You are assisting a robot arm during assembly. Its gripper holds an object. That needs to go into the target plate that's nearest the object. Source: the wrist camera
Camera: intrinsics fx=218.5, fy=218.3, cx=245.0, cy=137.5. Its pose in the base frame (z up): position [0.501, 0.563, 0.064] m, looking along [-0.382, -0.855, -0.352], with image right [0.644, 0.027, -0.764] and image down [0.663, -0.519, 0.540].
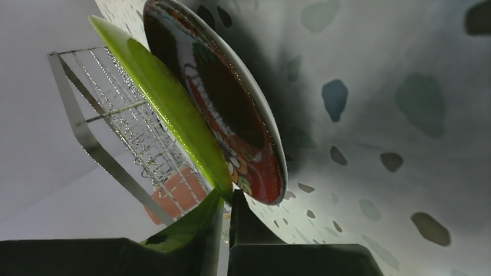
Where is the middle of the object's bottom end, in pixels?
[188, 110]
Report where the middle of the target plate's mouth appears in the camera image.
[206, 119]
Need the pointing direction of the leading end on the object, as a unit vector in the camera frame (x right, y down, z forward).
[0.77, -0.58, 0.26]
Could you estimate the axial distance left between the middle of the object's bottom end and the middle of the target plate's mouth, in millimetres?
6 mm
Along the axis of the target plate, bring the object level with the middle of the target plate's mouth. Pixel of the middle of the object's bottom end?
[195, 106]
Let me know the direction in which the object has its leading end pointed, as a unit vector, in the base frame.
[0.02, 0.10, -0.99]
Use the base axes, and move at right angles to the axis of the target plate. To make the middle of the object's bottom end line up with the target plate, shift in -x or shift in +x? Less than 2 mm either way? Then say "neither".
+x
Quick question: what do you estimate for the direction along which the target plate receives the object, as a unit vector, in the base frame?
[0.00, 0.00, -1.00]
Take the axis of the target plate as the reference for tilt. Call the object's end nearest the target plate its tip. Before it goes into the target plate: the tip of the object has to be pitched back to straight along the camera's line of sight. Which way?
Away from the lens
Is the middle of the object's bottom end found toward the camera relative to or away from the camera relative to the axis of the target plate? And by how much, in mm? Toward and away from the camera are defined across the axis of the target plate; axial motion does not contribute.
Can't tell exactly from this view: probably between 1 mm away and 13 mm away. I'd look again from closer, or from another side.
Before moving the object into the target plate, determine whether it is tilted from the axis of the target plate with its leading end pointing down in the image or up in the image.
up
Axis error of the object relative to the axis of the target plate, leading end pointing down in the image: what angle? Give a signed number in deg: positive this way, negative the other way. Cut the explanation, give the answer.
-3
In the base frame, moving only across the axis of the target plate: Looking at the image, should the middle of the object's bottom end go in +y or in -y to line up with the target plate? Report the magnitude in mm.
-y, 1 mm
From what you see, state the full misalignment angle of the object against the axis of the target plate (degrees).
6°
